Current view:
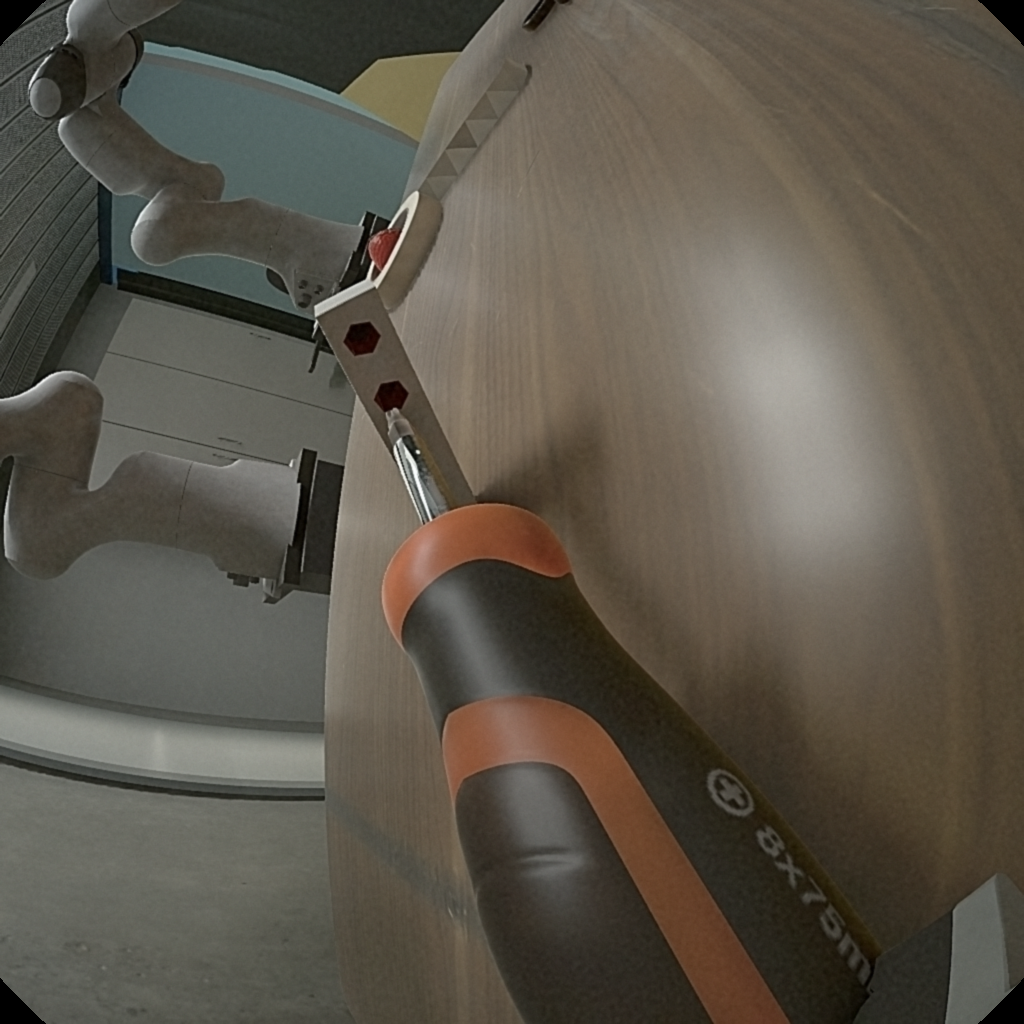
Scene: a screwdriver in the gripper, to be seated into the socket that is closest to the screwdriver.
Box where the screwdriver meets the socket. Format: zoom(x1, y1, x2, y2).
zoom(350, 360, 450, 460)
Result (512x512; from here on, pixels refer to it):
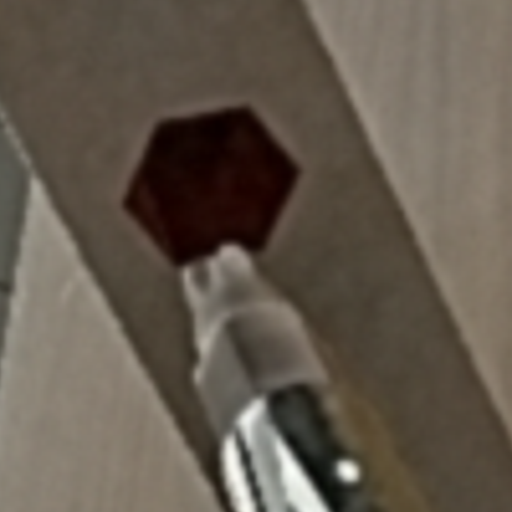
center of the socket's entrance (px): [211, 187]
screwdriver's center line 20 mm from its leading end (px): [285, 415]
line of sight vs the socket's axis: 23 degrees
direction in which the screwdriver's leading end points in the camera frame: [-0.39, -0.56, 0.74]
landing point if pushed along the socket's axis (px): [186, 199]

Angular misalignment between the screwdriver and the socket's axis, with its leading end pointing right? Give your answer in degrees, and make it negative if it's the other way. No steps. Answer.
0

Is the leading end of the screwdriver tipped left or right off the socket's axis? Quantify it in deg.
0 degrees
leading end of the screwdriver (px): [216, 266]
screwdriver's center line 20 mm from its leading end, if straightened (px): [282, 411]
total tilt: 1 degree
